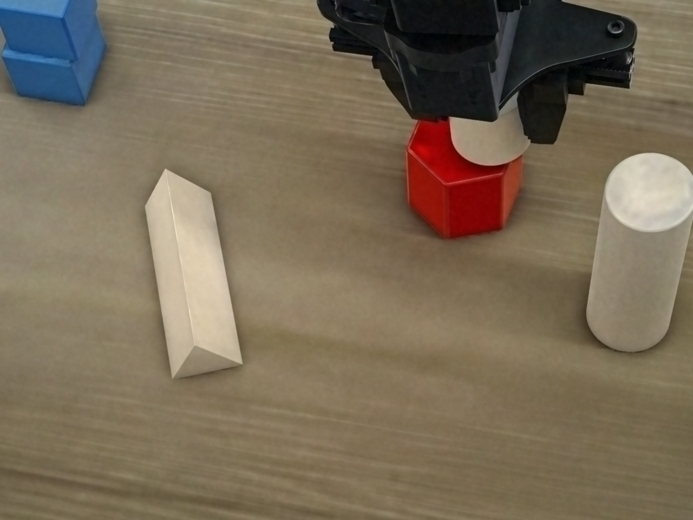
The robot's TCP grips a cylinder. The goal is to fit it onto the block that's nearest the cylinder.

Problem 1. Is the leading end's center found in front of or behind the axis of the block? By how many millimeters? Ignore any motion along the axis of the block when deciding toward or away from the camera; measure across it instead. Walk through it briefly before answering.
Leading end at [492, 133], block at [464, 137]
Gap along the axis ≈ 5.8 mm
Pushed straight on, it lands at [492, 141]
Its miss has a component of 4.4 px toward the viewer
Scale that way ≈ 2.34 px/mm
Offset = 4.4 / 2.34 = 1.9 mm
Answer: 1.9 mm in front
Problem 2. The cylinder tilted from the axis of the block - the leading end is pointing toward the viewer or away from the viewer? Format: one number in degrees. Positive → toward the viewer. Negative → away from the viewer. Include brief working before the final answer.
Leading end at [492, 133]
10 mm back along its center line: [490, 116]
If it were straight, that would be at [492, 118]
The difference has a component of 1.8 px away from the viewer
At about 2.38 px/mm, that's 1.8 / 2.38 = 0.8 mm
Its tail end leans asin(0.8 / 10) = 5° that way, so its leading end points toward the viewer
Answer: 5
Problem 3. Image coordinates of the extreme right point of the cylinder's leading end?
[533, 131]
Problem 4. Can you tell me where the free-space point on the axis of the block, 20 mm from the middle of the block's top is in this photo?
[463, 107]
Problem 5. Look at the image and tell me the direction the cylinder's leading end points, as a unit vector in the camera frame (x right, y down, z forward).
[0.13, 0.54, 0.83]
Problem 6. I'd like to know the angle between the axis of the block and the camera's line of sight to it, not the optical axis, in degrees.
32
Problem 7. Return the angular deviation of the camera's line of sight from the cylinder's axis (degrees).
37
